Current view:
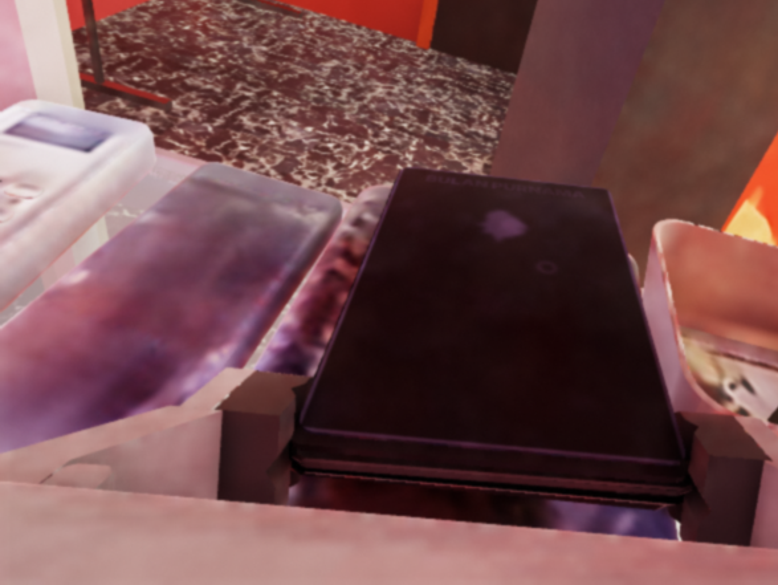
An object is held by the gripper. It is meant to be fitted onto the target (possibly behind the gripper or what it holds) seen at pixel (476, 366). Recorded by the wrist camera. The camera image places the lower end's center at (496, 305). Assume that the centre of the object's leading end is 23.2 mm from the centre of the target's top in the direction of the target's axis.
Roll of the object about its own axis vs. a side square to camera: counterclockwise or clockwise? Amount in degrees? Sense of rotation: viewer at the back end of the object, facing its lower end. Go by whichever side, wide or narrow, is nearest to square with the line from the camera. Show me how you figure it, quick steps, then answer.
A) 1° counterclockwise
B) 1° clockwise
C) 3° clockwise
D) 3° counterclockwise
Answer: Across its lower end, its midline runs from (354, 291) to (634, 318)
Square to the camera, that would run from (356, 286) to (635, 323)
So it's rolled about 3° counterclockwise
=> D
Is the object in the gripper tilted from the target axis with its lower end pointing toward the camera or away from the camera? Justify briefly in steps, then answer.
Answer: Lower end at (496, 305)
10 mm back along its center line: (500, 271)
If it were straight, that would be at (506, 274)
The difference has a component of 1.3 px away from the camera
At about 2.82 px/mm, that's 1.3 / 2.82 = 0.5 mm
Its back end leans asin(0.5 / 10) = 3° that way, so its lower end points toward the camera
=> Toward
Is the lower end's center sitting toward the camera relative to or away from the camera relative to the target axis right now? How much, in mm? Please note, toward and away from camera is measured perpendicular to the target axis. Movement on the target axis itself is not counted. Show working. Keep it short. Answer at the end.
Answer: Lower end at (496, 305), target at (476, 366)
Gap along the axis ≈ 23.2 mm
Pushed straight on, it lands at (475, 367)
Its miss has a component of 1.6 px toward the camera
Scale that way ≈ 3.03 px/mm
Offset = 1.6 / 3.03 = 0.5 mm
=> Toward, 0.5 mm
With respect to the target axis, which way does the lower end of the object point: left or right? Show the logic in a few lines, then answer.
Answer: Lower end at (496, 305)
10 mm back along its center line: (500, 271)
If it were straight, that would be at (506, 274)
The difference has a component of 6.5 px left
At about 4.36 px/mm, that's 6.5 / 4.36 = 1.5 mm
Its back end leans asin(1.5 / 10) = 9° that way, so its lower end points right
=> Right
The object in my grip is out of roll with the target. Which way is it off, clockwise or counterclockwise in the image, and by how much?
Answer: Counterclockwise, by 4°.
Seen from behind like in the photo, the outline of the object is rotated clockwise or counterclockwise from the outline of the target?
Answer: counterclockwise
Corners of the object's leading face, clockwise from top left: (392, 192), (605, 214), (684, 512), (278, 479)
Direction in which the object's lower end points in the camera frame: [-0.11, 0.86, 0.49]
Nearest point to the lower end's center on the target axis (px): (497, 303)
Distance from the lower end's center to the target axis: 0.6 mm
